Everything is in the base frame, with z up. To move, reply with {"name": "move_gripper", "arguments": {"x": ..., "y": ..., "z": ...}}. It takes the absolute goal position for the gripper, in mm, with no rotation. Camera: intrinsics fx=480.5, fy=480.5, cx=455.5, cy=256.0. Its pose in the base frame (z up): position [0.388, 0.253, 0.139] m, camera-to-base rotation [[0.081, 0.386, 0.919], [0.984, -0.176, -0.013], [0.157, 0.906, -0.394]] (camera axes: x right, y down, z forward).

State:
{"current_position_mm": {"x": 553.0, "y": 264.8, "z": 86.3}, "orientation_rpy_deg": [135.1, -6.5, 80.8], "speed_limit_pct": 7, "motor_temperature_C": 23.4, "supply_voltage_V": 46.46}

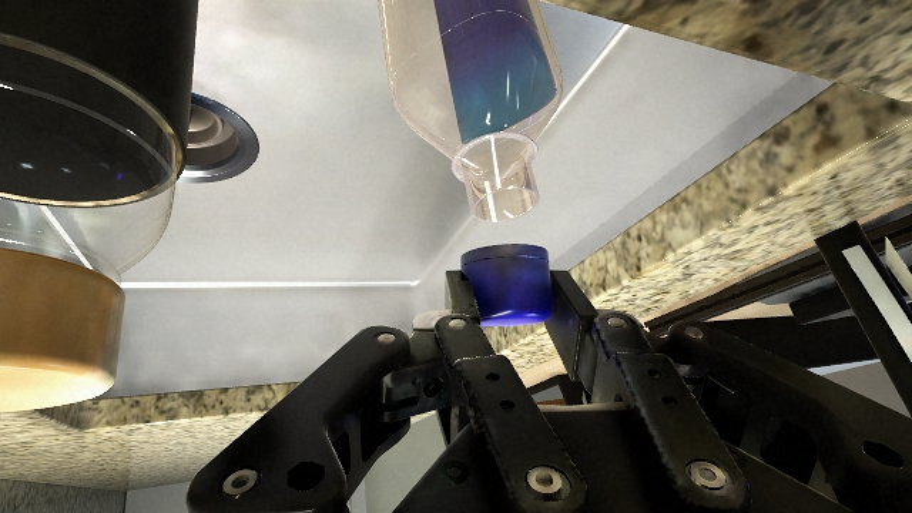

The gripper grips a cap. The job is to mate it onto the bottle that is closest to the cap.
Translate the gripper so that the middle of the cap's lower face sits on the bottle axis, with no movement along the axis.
{"name": "move_gripper", "arguments": {"x": 550.5, "y": 268.8, "z": 86.3}}

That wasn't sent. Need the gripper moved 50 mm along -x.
{"name": "move_gripper", "arguments": {"x": 503.0, "y": 264.8, "z": 86.3}}

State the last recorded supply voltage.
46.46 V
